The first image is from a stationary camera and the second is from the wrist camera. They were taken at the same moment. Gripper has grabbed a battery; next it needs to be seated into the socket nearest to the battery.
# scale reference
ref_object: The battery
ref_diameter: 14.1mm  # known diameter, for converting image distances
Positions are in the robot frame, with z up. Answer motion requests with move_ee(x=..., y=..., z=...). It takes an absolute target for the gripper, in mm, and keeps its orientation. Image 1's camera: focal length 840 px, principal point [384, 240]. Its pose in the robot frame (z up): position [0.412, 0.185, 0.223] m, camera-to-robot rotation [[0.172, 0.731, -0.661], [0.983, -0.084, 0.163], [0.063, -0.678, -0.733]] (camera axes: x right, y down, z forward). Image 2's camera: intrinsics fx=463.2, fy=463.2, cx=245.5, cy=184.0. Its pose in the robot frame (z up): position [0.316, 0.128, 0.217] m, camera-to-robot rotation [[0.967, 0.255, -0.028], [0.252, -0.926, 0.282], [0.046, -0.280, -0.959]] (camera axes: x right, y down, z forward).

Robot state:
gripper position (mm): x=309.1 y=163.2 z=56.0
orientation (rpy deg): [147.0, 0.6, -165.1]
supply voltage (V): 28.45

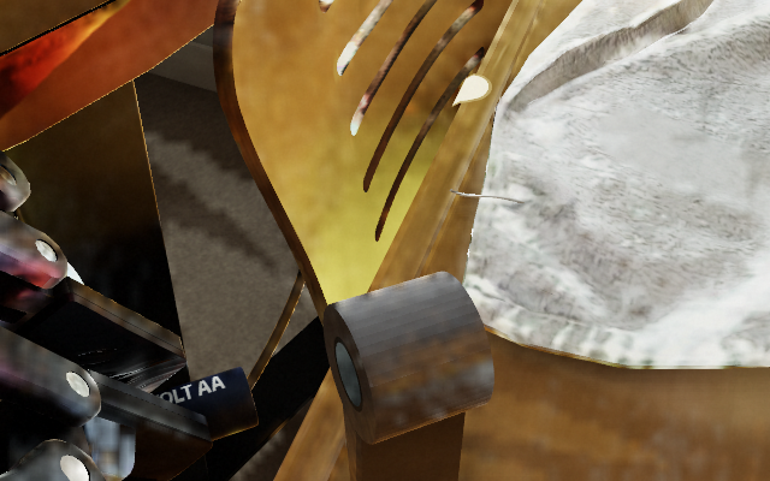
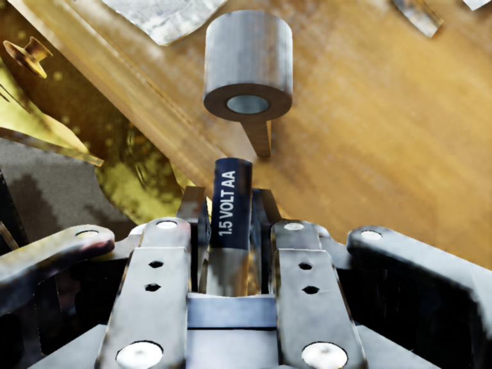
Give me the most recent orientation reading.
[147.0, 0.6, -165.1]
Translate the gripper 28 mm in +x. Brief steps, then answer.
Now at x=309.1 y=163.2 z=56.0
Move by x=28.0 y=0.0 z=0.0
x: 309.1 + 28.0 = 337.1
y: 163.2 + 0.0 = 163.2
z: 56.0 + 0.0 = 56.0
Answer: move_ee(x=337.1, y=163.2, z=56.0)
